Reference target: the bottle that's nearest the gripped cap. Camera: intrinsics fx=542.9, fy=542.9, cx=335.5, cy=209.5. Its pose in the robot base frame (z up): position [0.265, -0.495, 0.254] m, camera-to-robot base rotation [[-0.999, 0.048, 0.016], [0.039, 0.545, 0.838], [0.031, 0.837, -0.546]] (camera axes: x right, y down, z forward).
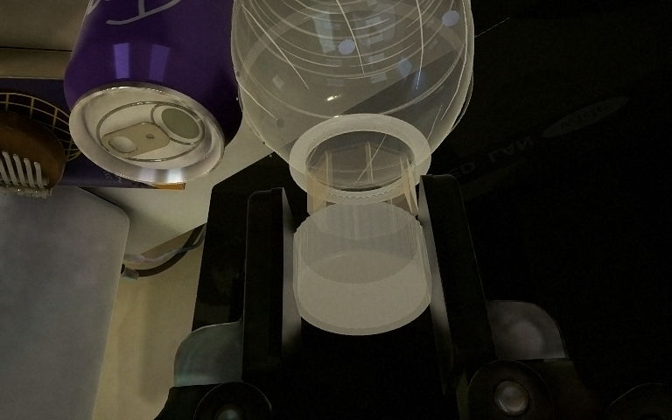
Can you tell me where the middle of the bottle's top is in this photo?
(363, 212)

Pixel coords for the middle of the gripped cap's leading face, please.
(358, 247)

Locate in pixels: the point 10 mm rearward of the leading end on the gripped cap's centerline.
(361, 284)

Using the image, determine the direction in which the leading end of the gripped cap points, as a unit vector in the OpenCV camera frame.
[-0.02, -0.71, 0.71]

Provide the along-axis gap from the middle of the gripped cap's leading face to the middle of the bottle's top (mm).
6 mm

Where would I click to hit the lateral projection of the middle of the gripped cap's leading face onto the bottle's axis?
(365, 235)

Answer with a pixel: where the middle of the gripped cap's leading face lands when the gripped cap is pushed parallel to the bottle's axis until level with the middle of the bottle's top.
(357, 225)

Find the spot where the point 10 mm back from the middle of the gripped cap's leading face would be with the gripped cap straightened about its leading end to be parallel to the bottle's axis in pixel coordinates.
(361, 290)

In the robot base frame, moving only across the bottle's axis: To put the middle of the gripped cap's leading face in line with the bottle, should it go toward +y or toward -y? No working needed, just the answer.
-y

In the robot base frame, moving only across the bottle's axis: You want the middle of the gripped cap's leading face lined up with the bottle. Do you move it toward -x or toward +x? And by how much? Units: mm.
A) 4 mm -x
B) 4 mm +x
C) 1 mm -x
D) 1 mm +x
C

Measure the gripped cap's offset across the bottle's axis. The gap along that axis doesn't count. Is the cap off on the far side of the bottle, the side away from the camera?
Yes

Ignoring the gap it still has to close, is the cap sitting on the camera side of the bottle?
No

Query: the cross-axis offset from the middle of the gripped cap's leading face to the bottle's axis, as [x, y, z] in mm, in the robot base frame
[-1.4, -5.1, 0.0]

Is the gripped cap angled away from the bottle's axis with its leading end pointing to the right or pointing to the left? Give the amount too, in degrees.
left, 1 deg

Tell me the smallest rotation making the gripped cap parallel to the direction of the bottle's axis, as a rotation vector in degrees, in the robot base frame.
[-12, 0, 0]

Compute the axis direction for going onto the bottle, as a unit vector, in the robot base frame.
[0.00, 0.00, -1.00]

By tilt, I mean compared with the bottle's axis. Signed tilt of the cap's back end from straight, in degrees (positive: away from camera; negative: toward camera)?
-12°

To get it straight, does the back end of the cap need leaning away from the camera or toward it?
Away from the camera

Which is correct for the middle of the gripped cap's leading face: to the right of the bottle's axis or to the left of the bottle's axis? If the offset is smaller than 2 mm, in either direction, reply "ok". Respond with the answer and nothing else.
ok
